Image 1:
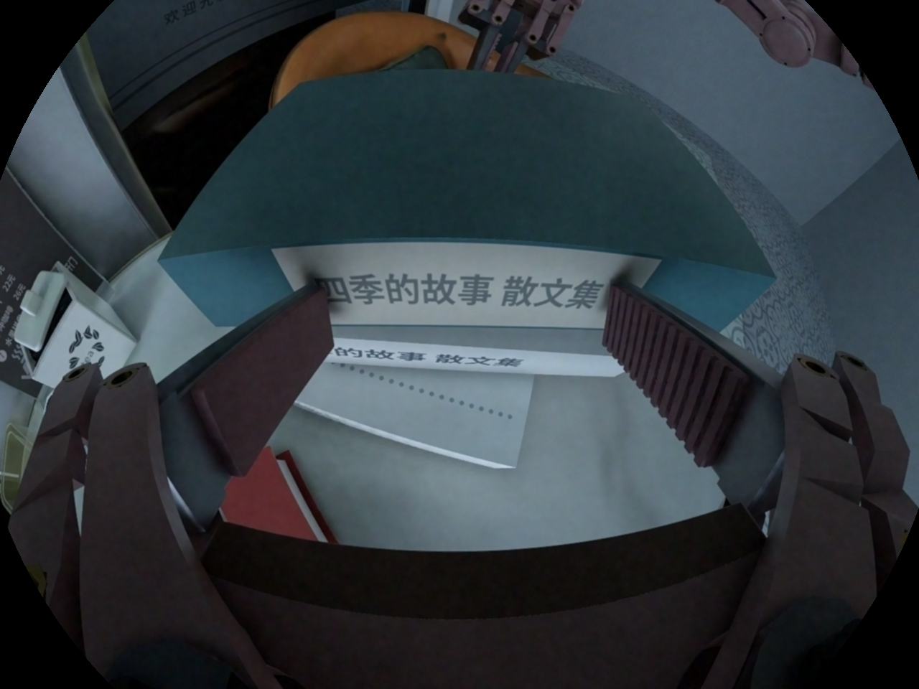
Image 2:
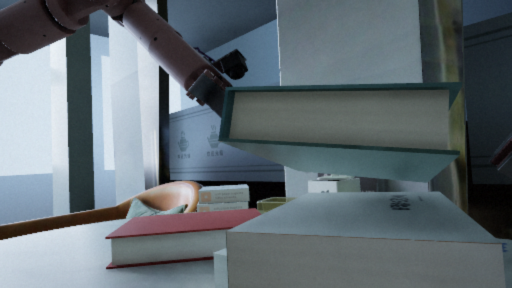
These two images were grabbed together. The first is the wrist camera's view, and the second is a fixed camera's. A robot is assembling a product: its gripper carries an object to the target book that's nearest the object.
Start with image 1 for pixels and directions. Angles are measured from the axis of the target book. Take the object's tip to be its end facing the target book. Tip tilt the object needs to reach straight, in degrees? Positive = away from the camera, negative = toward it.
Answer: +5°
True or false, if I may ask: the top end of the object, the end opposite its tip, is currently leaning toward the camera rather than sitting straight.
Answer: False
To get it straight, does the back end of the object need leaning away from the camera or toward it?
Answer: Toward the camera
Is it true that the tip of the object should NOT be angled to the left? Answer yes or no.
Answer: no
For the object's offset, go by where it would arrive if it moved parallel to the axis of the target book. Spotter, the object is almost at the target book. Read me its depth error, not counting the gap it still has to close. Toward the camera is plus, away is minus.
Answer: +11.7 mm
